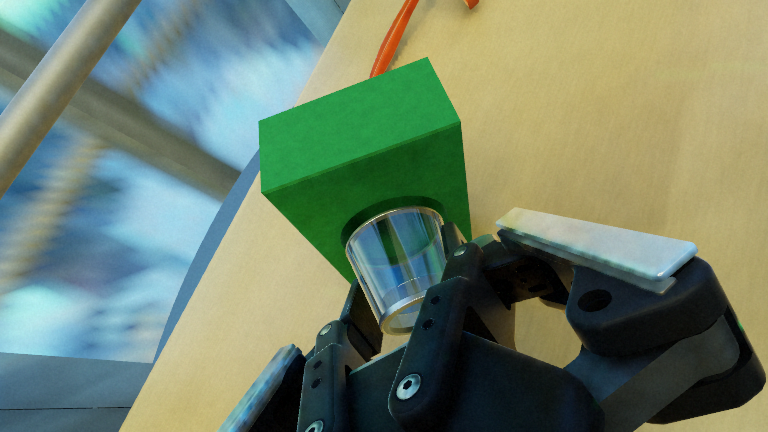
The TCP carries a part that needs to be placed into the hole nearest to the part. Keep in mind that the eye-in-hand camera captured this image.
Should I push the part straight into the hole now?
No. Tilt the part's back end 4.7° left and 2.8° away from the camera, pivoting on its leading end. Then push it straight in.
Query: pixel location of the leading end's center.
(395, 239)
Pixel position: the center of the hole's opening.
(394, 230)
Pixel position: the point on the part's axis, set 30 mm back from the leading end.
(416, 294)
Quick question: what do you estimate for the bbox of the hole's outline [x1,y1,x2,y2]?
[340, 195, 447, 258]
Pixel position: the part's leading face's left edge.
(347, 256)
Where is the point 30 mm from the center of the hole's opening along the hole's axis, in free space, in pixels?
(410, 286)
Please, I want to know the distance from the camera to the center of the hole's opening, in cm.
17.3 cm
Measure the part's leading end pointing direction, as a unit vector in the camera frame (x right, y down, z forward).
[-0.29, -0.75, 0.59]
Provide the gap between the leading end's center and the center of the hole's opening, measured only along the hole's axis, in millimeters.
4.7 mm
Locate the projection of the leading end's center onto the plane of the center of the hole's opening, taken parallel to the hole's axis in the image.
(392, 231)
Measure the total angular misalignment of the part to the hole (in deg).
5.4°
